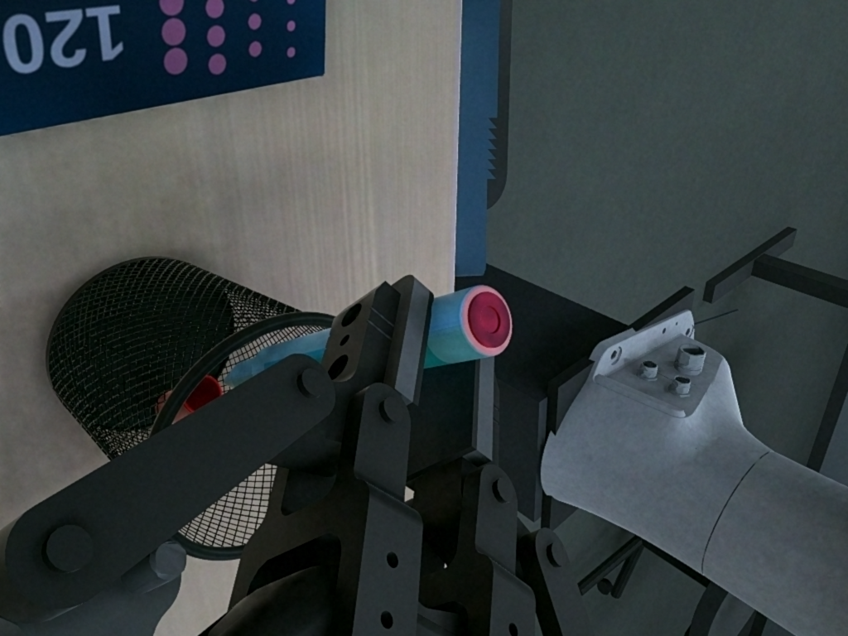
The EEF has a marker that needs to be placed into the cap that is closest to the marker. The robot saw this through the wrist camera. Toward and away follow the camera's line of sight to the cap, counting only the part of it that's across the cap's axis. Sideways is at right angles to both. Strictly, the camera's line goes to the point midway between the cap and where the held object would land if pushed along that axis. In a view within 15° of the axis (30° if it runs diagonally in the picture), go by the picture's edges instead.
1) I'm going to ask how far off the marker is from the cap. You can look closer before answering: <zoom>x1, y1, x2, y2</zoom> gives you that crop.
<zoom>150, 360, 260, 470</zoom>
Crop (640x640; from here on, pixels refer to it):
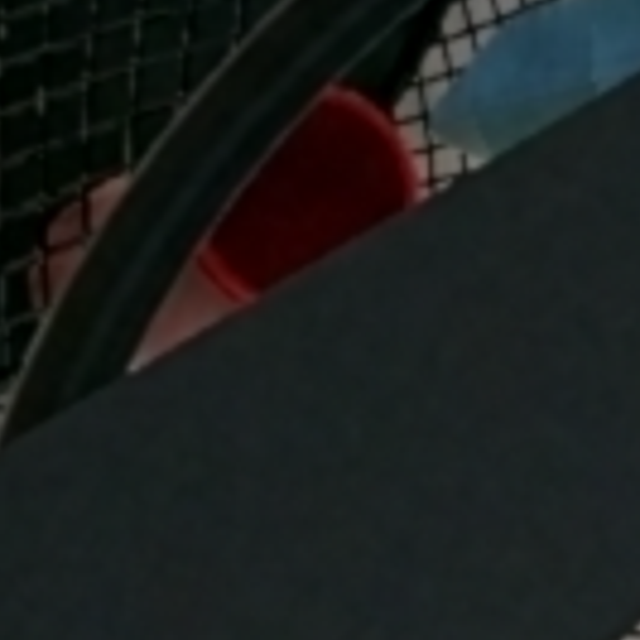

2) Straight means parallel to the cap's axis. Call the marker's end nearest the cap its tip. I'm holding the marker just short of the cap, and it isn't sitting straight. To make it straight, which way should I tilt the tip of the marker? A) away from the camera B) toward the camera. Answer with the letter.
A

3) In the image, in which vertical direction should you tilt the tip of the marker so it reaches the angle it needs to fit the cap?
Down

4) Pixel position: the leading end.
[450, 121]

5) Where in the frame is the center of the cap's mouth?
[305, 199]

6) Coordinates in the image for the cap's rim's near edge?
[211, 242]

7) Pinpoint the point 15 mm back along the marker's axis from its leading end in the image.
[558, 96]

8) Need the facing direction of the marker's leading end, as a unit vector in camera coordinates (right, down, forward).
[-0.64, 0.17, 0.75]

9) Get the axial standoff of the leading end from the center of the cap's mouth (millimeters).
28 mm

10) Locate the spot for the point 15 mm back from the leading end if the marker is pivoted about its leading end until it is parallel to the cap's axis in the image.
[538, 81]

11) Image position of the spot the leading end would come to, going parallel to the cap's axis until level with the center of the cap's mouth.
[304, 188]
